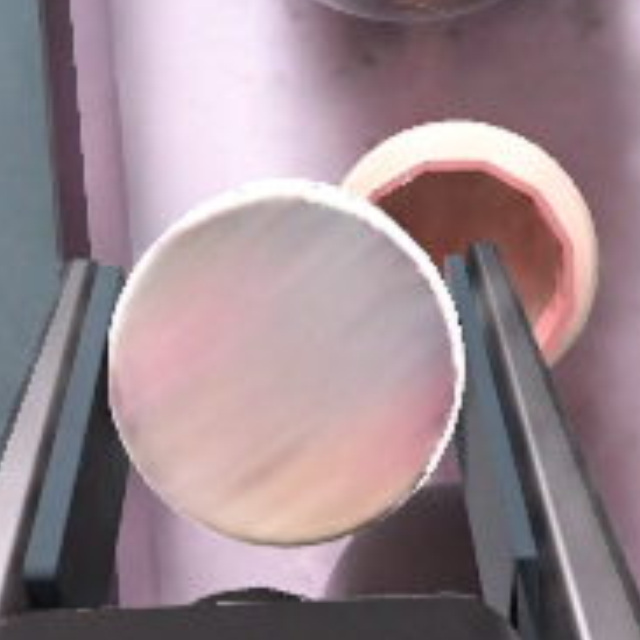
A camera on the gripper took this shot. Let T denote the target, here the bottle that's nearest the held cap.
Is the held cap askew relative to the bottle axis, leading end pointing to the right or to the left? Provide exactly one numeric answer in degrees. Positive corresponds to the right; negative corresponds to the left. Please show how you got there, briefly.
Leading end at [287, 334]
10 mm back along its center line: [286, 350]
If it were straight, that would be at [273, 348]
The difference has a component of 12.6 px to the right
At about 8.04 px/mm, that's 12.6 / 8.04 = 1.6 mm
Its tail end leans asin(1.6 / 10) = 9° that way, so its leading end points to the left
So: -9
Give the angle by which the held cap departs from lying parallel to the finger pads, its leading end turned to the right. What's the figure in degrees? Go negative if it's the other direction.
0
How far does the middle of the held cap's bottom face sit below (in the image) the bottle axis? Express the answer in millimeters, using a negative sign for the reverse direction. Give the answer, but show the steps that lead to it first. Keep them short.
Leading end at [287, 334], bottle at [456, 275]
Gap along the axis ≈ 20.4 mm
Pushed straight on, it lands at [310, 310]
Its miss has a component of 38.1 px toward the bottom of the picture
Scale that way ≈ 6.7 px/mm
Offset = 38.1 / 6.7 = 5.7 mm
So: +5.7
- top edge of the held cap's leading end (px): [287, 178]
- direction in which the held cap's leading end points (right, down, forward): [0.00, 0.05, 1.00]
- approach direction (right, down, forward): [0.16, 0.07, 0.98]
